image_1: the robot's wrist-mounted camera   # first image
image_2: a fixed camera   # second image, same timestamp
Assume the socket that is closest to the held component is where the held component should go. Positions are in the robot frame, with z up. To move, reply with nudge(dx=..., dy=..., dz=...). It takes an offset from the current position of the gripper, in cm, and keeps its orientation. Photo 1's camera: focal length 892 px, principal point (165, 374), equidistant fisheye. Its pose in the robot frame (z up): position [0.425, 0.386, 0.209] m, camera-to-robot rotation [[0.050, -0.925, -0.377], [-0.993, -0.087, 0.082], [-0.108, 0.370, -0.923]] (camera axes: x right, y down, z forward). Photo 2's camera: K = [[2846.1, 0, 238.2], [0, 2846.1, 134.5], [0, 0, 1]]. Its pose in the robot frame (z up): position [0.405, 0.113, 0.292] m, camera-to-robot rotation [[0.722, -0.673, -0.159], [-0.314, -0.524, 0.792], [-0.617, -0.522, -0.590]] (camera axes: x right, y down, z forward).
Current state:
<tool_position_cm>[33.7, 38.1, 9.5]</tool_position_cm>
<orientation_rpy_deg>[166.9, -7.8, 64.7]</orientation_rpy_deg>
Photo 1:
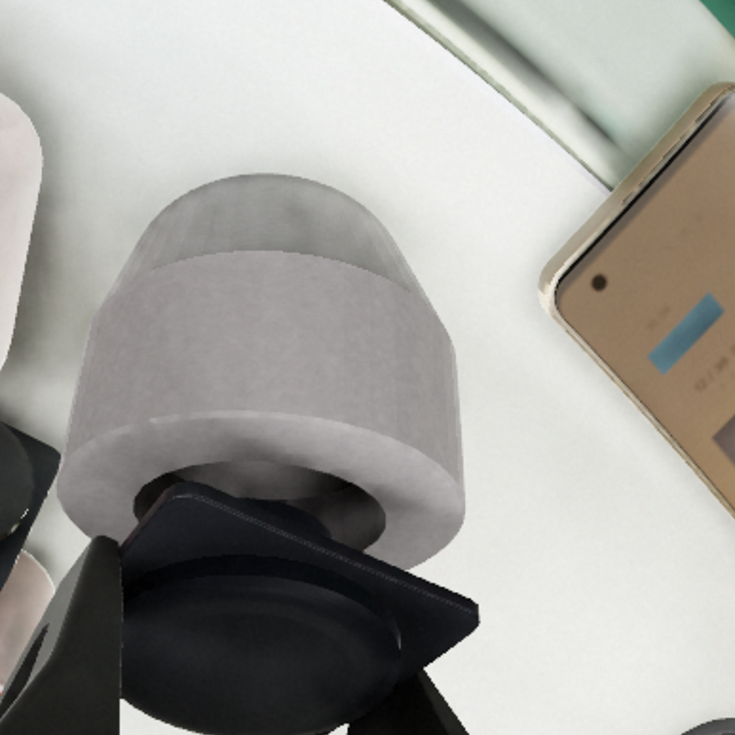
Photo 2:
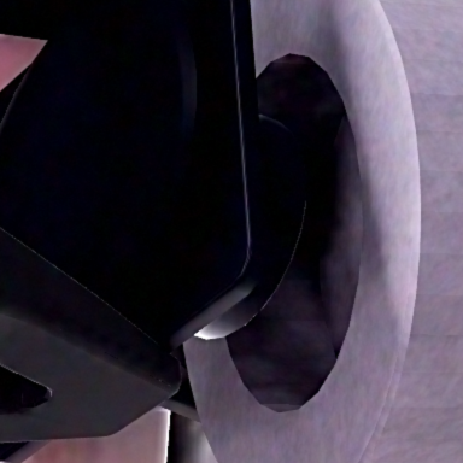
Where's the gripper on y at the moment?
38.1 cm

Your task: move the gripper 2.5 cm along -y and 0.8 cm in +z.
nudge(dx=0.0, dy=-2.5, dz=0.8)
